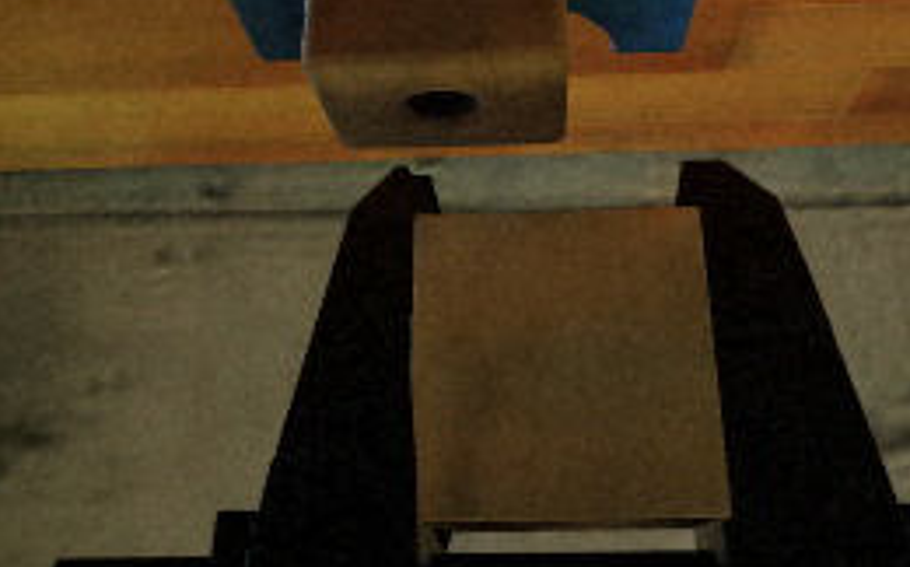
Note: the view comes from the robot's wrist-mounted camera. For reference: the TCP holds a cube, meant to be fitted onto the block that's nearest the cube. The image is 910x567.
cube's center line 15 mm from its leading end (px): [563, 384]
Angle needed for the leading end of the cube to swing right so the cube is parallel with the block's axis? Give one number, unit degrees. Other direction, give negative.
0
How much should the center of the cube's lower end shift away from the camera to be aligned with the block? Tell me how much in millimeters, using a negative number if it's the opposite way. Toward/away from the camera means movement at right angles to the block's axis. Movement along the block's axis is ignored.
-1.4
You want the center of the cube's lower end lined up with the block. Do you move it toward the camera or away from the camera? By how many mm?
toward, 1.4 mm
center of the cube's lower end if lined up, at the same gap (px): [443, 245]
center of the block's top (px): [444, 109]
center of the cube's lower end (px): [558, 246]
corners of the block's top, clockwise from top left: [296, 64], [570, 55], [566, 147], [340, 154]
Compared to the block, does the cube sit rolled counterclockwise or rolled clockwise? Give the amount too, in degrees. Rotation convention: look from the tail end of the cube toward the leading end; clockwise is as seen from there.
counterclockwise, 1°
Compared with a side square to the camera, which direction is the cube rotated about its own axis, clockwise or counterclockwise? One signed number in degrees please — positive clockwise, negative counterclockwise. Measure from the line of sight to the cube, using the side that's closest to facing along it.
0
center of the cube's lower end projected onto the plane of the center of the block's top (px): [552, 111]
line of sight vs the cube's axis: 75°
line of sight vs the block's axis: 68°
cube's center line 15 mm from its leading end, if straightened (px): [564, 384]
